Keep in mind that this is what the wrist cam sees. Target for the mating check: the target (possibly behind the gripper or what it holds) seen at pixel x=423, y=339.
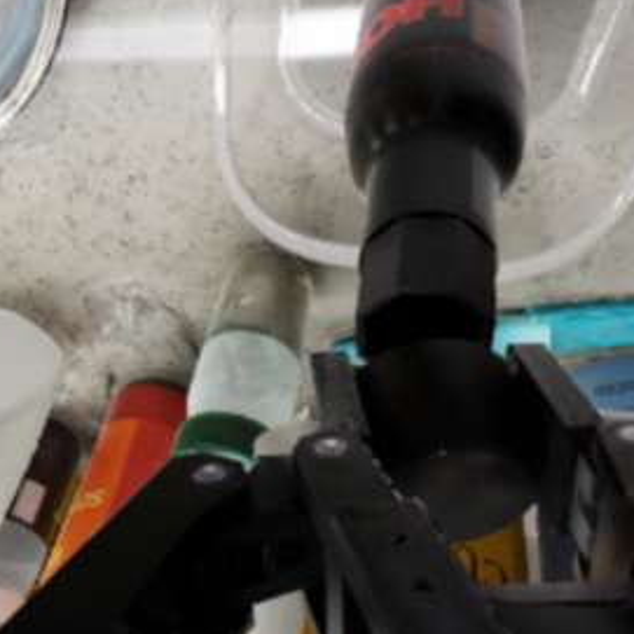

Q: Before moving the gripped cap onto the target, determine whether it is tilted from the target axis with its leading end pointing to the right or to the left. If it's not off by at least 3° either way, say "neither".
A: Left

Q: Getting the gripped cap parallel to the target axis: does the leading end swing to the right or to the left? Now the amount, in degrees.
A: 11° right

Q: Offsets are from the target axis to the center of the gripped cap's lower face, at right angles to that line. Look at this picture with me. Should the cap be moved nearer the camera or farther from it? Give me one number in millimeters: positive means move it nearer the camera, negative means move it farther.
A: +6.7 mm
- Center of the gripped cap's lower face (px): [424, 396]
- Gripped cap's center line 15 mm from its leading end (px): [437, 457]
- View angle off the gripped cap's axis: 51°
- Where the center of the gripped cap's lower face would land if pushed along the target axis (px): [426, 362]
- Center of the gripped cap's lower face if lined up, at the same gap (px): [421, 373]
